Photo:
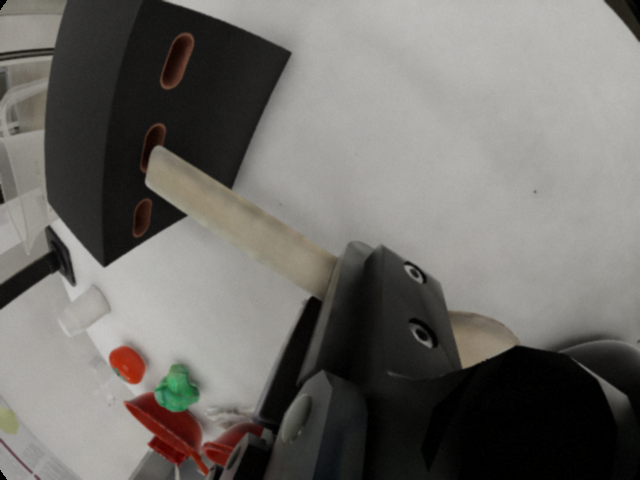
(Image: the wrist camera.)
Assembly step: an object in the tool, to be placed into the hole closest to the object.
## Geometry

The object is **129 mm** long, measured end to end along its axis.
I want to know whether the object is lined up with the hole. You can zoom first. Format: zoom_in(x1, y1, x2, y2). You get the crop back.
zoom_in(50, 80, 280, 310)
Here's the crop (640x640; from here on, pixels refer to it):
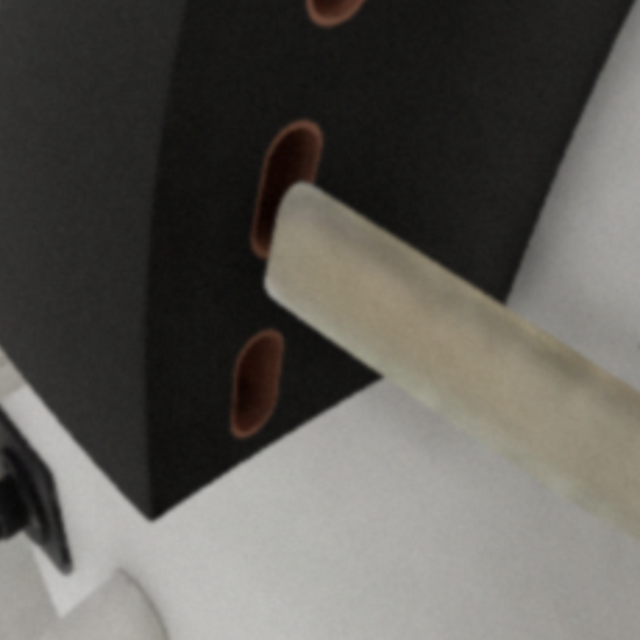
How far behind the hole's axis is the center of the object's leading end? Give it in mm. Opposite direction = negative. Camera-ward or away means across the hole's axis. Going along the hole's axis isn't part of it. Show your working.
Leading end at [283, 237], hole at [286, 191]
Gap along the axis ≈ 8.2 mm
Pushed straight in, it lands at [236, 203]
Its miss has a component of 33.9 px toward the viewer
Scale that way ≈ 5.72 px/mm
Offset = 33.9 / 5.72 = 5.9 mm
So: -5.9
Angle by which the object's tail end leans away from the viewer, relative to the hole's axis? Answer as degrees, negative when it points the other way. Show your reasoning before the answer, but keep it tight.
Leading end at [283, 237]
30 mm back along its center line: [516, 393]
If it were straight, that would be at [510, 393]
The difference has a component of 5.8 px away from the viewer
At about 3.43 px/mm, that's 5.8 / 3.43 = 1.7 mm
Its tail end leans asin(1.7 / 30) = 3° that way, so its leading end points toward the viewer
So: +3
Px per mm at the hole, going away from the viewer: 5.4
